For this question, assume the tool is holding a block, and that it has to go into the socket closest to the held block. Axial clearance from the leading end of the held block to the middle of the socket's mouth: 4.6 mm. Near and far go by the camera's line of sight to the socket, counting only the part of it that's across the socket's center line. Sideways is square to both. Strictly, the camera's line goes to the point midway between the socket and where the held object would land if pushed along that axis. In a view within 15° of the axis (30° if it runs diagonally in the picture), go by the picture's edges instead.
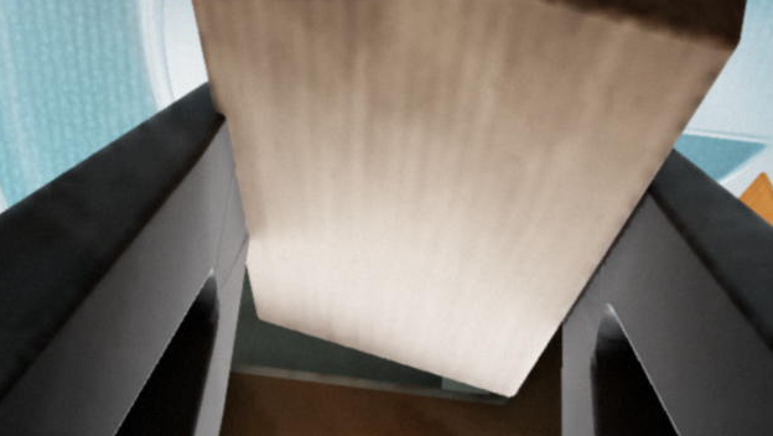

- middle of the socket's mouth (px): [363, 305]
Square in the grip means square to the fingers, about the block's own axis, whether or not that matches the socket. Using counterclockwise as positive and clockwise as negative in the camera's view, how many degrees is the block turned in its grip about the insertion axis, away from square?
-12°
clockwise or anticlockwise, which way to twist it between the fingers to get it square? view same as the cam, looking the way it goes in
anticlockwise
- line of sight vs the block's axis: 21 deg
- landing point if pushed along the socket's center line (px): [395, 311]
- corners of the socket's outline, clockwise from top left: [238, 219], [498, 255], [493, 395], [214, 360]
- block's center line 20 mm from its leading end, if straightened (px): [441, 221]
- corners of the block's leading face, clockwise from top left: [300, 204], [544, 277], [513, 400], [255, 320]
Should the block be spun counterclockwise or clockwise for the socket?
Counterclockwise
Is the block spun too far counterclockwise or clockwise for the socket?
Clockwise
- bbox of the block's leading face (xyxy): [255, 204, 544, 400]
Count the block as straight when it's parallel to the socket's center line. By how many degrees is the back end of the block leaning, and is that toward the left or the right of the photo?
6°, toward the left.
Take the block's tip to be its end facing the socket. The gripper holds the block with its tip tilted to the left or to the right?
The tip is tilted to the right.
